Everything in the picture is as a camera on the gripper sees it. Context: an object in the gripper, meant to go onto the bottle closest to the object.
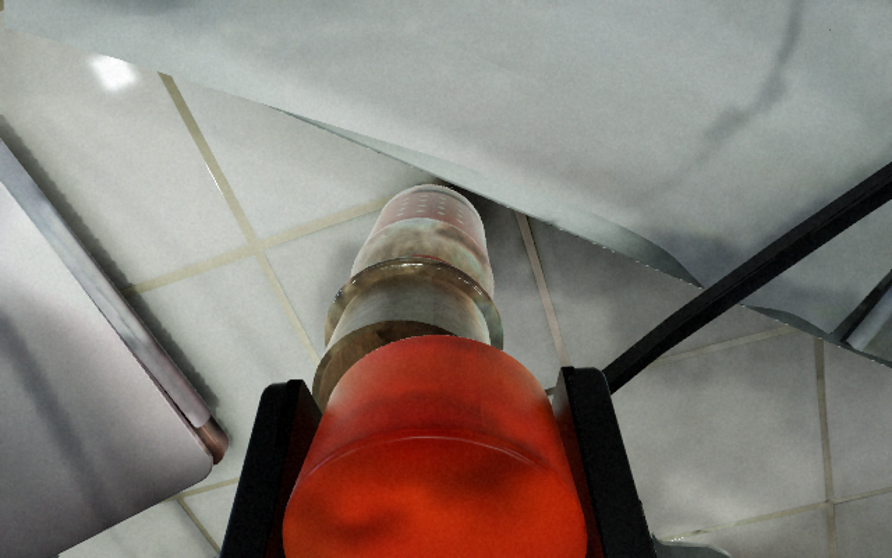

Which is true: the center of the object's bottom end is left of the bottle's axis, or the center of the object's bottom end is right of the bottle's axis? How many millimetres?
right, 7.4 mm
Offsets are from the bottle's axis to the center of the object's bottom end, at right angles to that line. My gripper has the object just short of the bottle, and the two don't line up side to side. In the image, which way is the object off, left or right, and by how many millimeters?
Right, 7.4 mm
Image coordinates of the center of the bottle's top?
[404, 402]
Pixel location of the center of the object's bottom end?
[439, 434]
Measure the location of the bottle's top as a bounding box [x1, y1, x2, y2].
[312, 319, 498, 473]
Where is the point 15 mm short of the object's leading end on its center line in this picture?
[436, 499]
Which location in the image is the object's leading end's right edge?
[553, 445]
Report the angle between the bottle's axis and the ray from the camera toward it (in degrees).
38°
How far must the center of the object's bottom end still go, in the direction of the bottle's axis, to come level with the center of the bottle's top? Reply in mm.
9.1 mm
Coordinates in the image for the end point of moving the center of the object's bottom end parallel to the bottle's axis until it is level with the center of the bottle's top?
[440, 404]
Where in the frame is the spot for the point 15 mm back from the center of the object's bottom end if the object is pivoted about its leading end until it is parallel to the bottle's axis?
[436, 500]
